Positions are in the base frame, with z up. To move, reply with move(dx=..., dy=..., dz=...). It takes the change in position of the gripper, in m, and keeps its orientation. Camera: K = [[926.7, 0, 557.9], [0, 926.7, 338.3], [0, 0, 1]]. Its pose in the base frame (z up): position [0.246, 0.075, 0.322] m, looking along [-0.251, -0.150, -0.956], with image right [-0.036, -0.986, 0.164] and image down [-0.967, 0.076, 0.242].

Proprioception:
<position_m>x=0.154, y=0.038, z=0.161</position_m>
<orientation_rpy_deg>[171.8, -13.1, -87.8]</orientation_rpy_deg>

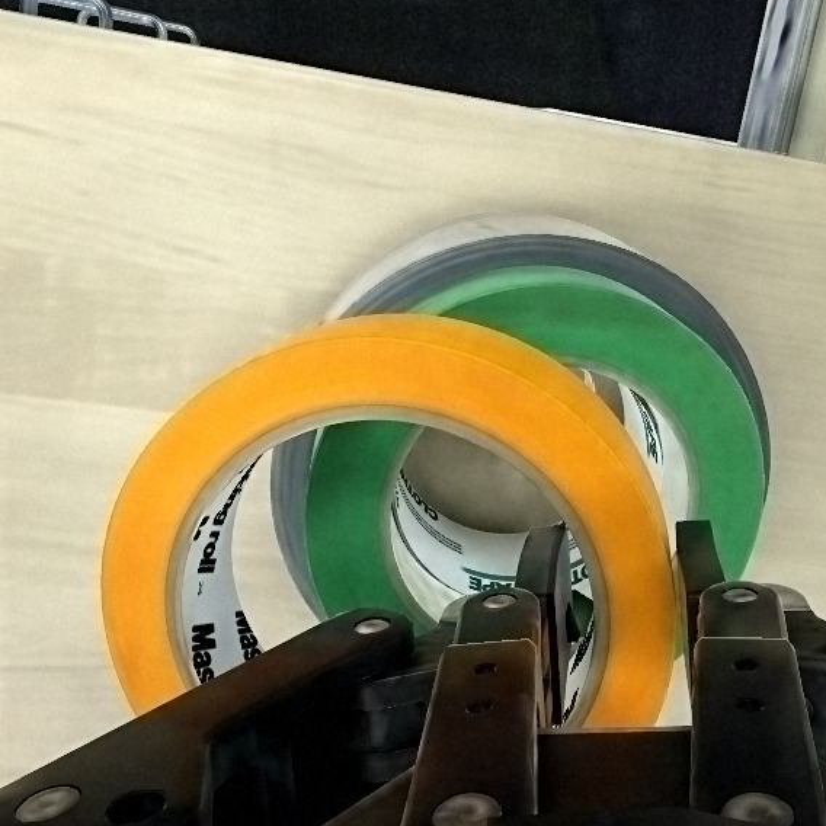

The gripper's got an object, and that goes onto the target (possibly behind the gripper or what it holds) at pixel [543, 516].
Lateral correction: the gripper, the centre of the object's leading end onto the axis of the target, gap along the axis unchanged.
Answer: move(dx=-0.008, dy=-0.032, dz=0.000)
